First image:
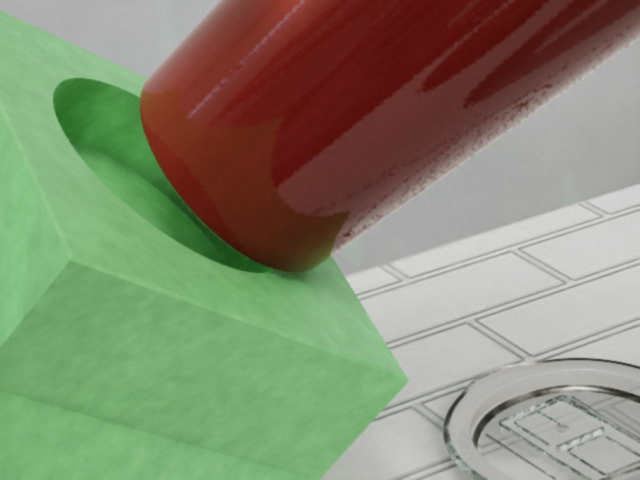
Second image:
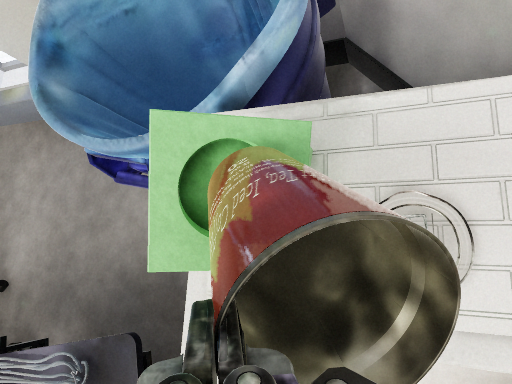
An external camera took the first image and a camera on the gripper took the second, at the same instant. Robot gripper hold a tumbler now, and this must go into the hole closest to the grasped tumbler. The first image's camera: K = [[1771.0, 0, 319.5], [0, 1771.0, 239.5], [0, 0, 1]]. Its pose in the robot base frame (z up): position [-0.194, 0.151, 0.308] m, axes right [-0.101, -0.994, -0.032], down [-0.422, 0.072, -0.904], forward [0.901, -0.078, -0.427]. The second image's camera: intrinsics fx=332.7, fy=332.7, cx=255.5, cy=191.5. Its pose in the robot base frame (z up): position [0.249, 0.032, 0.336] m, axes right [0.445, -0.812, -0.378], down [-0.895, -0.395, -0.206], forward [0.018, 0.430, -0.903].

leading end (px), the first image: (232, 172)
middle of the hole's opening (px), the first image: (172, 173)
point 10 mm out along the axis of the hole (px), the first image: (194, 145)
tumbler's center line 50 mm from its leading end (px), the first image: (361, 59)
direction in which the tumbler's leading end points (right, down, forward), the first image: [-0.69, 0.57, 0.43]
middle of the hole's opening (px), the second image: (231, 190)
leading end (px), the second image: (255, 192)
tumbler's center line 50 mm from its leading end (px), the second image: (273, 221)
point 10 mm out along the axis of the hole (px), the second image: (233, 192)
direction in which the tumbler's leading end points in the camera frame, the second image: [-0.21, -0.33, 0.92]
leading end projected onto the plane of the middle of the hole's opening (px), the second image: (253, 191)
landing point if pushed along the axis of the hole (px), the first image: (216, 191)

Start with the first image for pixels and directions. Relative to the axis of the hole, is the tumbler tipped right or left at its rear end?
right

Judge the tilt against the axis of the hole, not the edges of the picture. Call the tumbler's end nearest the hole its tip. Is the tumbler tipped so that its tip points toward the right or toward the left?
Its tip points toward the left.

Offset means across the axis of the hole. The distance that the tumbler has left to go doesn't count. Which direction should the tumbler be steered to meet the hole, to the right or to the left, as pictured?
It should be steered to the left.

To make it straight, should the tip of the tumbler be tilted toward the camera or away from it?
The tip should be tilted 8° toward the camera.

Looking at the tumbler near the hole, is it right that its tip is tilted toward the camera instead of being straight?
No

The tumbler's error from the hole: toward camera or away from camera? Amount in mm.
Away from camera, 10.8 mm.

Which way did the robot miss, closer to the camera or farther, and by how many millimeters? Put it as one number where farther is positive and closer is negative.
+10.8 mm
